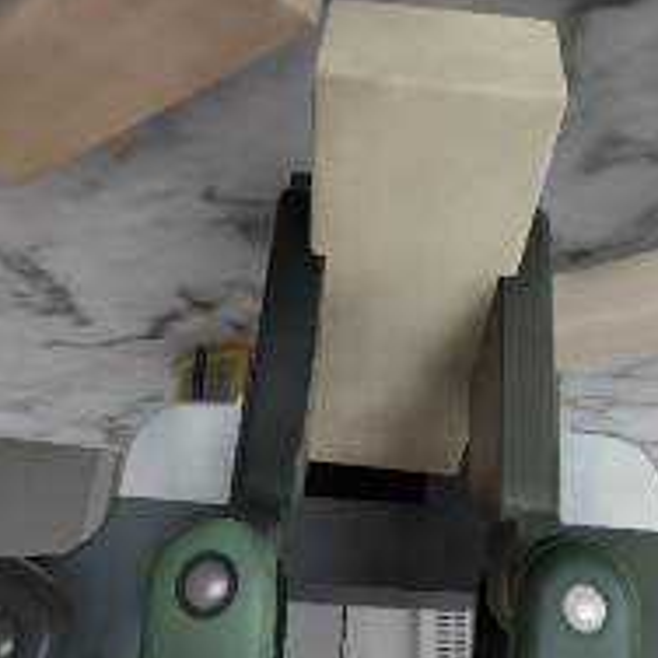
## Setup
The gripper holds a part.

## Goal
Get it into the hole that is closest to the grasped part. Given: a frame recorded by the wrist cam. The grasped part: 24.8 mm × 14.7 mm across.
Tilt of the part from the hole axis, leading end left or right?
Left
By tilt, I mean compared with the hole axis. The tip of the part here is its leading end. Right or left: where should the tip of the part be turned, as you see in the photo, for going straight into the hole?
right
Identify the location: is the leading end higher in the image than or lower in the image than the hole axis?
Higher
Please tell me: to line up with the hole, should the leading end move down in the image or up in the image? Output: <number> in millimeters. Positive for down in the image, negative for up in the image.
2.5
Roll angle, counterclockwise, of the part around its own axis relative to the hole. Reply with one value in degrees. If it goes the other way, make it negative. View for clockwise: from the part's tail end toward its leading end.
-2
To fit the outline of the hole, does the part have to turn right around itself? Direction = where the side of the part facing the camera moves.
Yes
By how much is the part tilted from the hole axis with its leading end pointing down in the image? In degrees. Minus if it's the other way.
16
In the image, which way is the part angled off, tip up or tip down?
Tip down
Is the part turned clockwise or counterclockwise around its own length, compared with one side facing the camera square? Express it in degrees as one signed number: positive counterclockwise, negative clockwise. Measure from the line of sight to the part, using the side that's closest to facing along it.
4
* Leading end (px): (384, 428)
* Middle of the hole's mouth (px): (369, 453)
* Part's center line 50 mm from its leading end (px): (416, 218)
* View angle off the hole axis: 13°
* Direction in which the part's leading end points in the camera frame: [-0.08, 0.74, 0.67]
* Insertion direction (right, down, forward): [-0.05, 0.53, 0.85]
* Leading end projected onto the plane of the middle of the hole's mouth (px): (382, 438)
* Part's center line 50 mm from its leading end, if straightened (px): (405, 313)
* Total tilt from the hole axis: 16°
